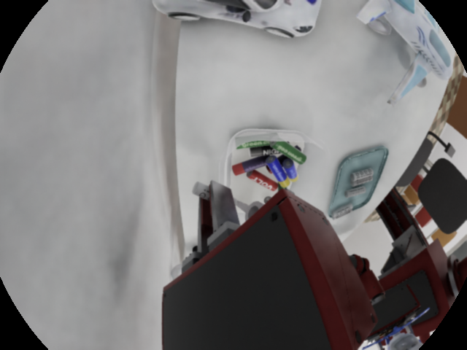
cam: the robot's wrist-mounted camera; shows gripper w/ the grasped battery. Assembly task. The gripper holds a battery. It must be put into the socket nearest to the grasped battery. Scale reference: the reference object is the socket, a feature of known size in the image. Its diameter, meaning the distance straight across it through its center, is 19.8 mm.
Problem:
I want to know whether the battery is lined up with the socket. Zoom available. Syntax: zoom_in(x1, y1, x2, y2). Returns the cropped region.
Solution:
zoom_in(190, 160, 290, 260)
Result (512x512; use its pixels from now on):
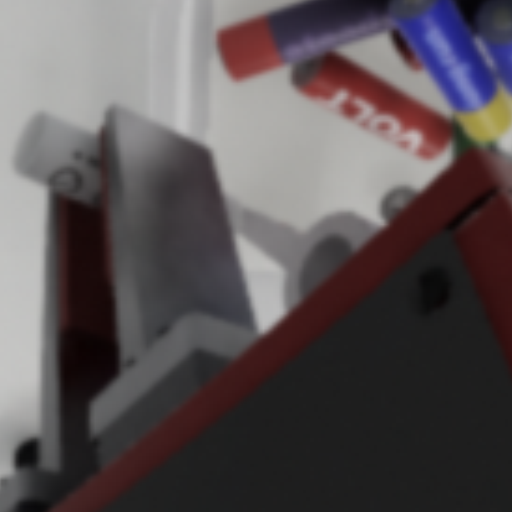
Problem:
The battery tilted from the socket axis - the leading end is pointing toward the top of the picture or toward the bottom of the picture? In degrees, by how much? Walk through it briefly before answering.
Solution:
Leading end at x=229, y=228
50 mm back along its center line: x=28, y=141
If it were straight, that would be at x=27, y=143
The difference has a component of 2.4 px toward the top of the picture
At about 5.05 px/mm, that's 2.4 / 5.05 = 0.5 mm
Its rear end leans asin(0.5 / 50) = 1° that way, so its leading end points toward the bottom of the picture
Answer: 1 degree down
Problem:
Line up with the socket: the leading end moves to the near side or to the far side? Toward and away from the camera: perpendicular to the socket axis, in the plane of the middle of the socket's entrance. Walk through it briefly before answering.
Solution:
Leading end at x=229, y=228, socket at x=325, y=272
Gap along the axis ≈ 33.7 mm
Pushed straight in, it lands at x=341, y=272
Its miss has a component of 14.7 px to the near side
Scale that way ≈ 2.54 px/mm
Offset = 14.7 / 2.54 = 5.8 mm
Answer: far side
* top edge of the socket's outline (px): x=340, y=235
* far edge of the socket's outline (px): x=303, y=263
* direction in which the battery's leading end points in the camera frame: [0.79, 0.41, 0.45]
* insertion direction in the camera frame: [0.80, 0.40, 0.45]
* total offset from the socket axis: 6.0 mm
